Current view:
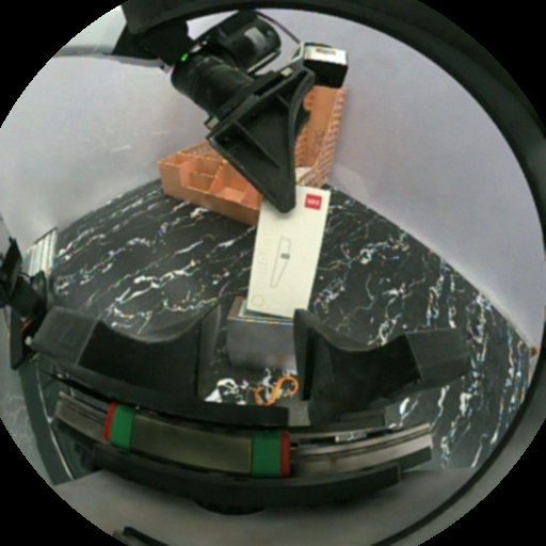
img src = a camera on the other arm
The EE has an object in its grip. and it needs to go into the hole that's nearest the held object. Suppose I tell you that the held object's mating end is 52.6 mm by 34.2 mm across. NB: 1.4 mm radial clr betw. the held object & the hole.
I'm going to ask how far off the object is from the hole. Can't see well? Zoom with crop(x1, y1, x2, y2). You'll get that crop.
crop(160, 120, 400, 360)
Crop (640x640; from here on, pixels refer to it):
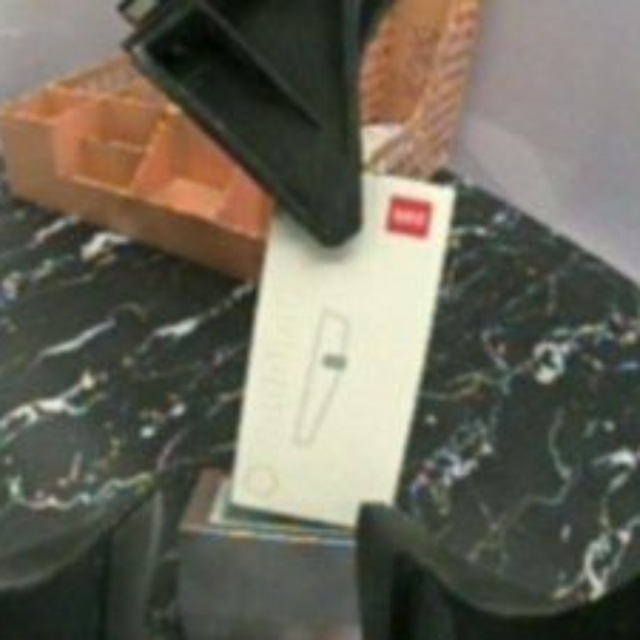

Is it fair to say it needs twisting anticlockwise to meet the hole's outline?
Yes

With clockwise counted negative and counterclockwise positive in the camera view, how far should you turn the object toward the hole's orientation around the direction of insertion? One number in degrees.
+8°

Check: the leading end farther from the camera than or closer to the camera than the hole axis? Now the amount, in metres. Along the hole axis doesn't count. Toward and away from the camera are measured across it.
Can't tell exactly from this view: probably between 0.0090 m closer and 0.0030 m farther. I'd look again from closer, or from another side.

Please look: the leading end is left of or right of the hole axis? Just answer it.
Right

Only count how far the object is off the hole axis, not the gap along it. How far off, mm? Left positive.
-3.8 mm

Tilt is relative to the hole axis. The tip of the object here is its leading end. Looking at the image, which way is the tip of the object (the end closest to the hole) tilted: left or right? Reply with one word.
left

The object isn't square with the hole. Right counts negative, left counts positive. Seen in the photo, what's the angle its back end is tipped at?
-3°
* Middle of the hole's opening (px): (300, 506)
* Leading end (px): (312, 499)
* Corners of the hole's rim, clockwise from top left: (231, 481), (367, 493), (381, 533), (220, 520)
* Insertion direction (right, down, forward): [-0.10, 0.97, 0.24]
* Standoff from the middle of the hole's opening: 0.0057 m
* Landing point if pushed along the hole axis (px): (310, 514)
